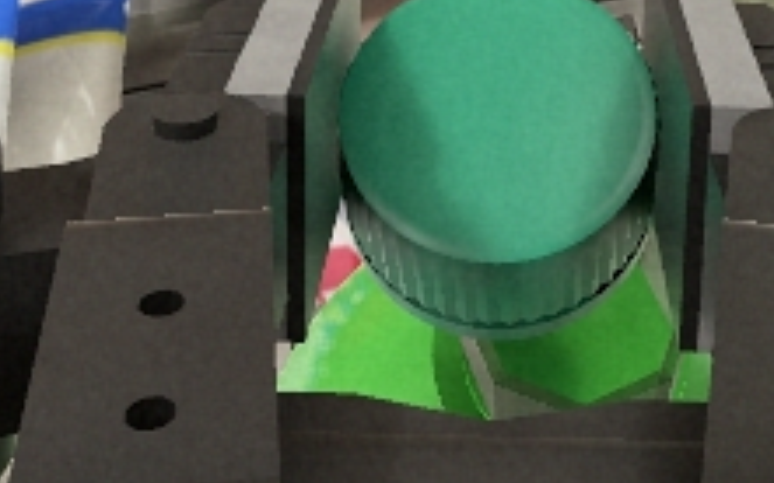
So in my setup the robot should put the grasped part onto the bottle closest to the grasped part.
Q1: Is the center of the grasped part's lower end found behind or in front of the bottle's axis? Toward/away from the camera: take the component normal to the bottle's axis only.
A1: behind

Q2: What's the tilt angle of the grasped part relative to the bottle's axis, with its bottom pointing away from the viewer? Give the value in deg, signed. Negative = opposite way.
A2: 1
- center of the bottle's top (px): [579, 291]
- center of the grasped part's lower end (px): [500, 182]
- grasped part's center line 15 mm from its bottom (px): [498, 110]
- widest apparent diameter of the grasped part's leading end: 310 px
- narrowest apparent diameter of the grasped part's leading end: 293 px
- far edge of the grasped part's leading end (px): [507, 46]
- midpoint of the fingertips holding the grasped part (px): [501, 63]

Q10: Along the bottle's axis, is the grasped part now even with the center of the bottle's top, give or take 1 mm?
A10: no
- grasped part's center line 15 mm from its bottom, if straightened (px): [499, 107]
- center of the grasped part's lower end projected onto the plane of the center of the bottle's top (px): [501, 257]
